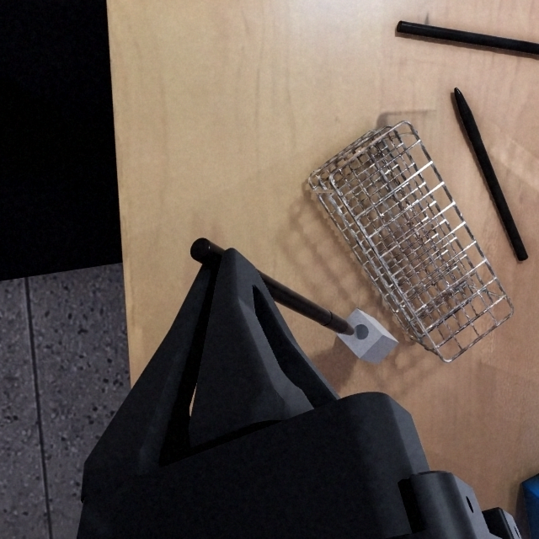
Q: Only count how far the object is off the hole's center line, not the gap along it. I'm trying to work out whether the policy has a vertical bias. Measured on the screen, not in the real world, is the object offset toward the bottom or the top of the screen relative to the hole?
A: Bottom

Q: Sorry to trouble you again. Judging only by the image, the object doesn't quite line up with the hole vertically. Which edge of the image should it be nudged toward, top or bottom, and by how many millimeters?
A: Top, 2.2 mm

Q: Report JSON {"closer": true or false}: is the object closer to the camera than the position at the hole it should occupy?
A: {"closer": true}

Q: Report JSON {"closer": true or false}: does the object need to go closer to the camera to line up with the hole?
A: {"closer": false}

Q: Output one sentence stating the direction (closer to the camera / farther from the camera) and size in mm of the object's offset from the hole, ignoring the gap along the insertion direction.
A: The object is 4.9 mm closer to the camera.

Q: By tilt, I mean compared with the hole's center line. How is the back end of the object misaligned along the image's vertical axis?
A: Tilted up

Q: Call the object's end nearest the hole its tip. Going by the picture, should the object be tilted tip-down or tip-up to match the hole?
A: tip-up

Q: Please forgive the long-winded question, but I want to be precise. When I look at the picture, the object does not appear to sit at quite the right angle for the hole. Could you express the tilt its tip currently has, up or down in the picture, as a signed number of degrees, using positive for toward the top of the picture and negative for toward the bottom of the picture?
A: -2.3°

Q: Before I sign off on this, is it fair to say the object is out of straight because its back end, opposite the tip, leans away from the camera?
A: Yes

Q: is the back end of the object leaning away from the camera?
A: yes
